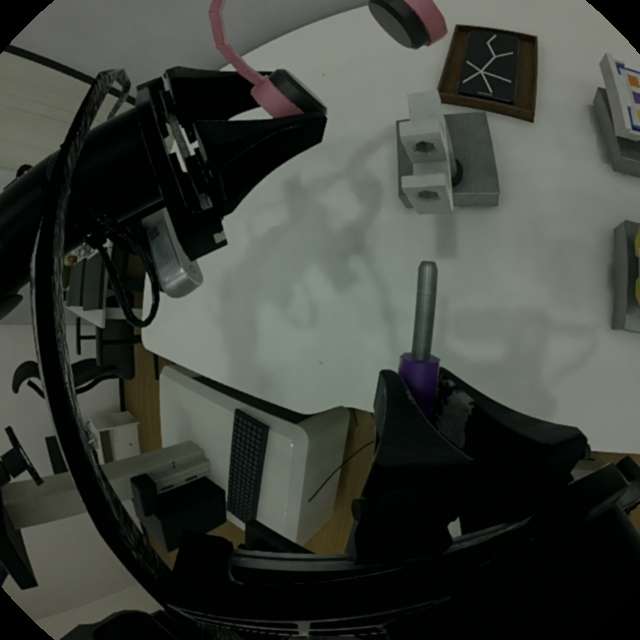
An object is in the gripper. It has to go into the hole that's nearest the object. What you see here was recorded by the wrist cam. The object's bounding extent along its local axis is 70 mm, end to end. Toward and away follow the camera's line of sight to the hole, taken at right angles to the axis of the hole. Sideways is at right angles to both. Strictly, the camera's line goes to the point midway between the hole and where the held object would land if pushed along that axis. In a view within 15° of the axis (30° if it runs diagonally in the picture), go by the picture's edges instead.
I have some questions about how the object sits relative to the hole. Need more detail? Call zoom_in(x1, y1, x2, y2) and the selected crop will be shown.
zoom_in(330, 120, 580, 370)
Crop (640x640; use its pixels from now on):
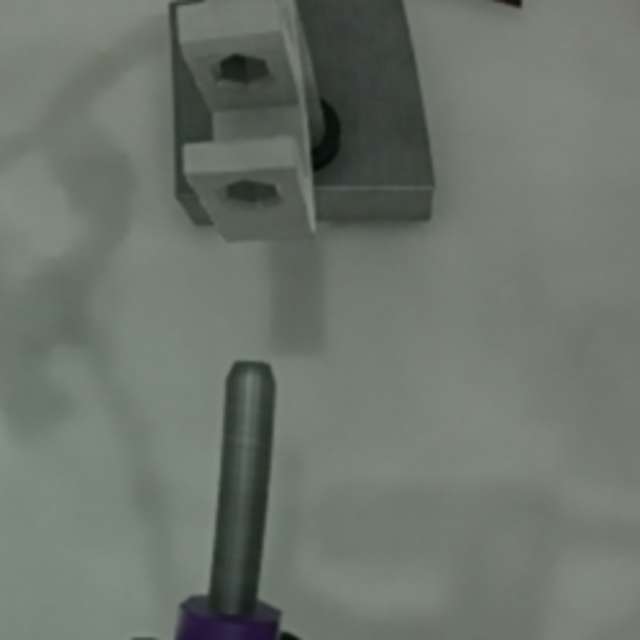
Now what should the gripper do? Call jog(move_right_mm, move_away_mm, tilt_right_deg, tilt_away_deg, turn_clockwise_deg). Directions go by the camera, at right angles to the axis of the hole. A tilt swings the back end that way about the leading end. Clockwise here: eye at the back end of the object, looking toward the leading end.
jog(0.0, 5.5, 2, -8, 0)
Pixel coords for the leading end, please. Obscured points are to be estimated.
(251, 362)
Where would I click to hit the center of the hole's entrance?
(250, 195)
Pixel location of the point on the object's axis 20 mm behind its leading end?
(243, 493)
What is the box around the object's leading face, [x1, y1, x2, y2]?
[230, 359, 273, 364]
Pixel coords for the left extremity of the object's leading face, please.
(229, 360)
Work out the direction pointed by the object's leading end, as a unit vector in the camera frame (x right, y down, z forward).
[0.04, -0.99, -0.16]
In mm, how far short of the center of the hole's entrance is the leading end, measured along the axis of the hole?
29.9 mm
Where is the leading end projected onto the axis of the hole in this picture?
(251, 369)
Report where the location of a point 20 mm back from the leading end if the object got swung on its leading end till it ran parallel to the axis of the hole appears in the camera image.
(246, 494)
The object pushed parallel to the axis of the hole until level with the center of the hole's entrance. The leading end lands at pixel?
(249, 181)
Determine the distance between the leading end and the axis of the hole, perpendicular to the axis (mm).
5.5
